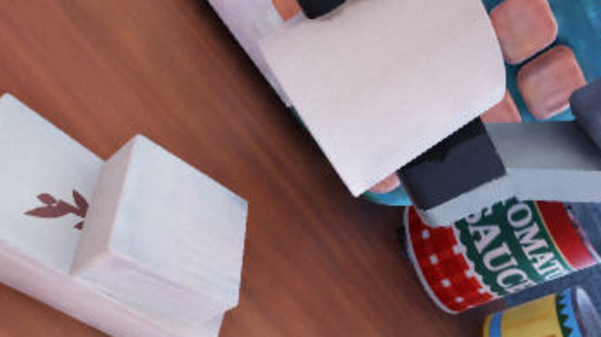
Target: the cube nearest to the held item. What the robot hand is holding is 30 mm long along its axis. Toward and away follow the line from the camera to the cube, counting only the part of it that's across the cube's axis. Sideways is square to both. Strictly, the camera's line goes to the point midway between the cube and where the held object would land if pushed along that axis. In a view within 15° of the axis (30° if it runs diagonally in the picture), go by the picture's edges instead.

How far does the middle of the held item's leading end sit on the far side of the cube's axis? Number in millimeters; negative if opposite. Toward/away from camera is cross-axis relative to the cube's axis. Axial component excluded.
-2

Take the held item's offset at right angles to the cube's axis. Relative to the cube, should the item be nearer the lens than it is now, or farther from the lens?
Farther

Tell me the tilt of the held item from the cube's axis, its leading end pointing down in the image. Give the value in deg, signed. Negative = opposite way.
0

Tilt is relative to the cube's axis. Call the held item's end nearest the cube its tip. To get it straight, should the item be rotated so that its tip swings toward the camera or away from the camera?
Away from the camera

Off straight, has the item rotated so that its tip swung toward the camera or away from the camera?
Toward the camera

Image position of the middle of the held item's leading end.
(307, 124)

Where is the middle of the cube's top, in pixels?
(189, 221)

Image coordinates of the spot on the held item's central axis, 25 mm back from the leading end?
(432, 39)

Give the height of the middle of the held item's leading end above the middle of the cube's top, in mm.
38 mm

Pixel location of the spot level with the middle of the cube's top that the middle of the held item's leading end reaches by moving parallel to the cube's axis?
(174, 216)
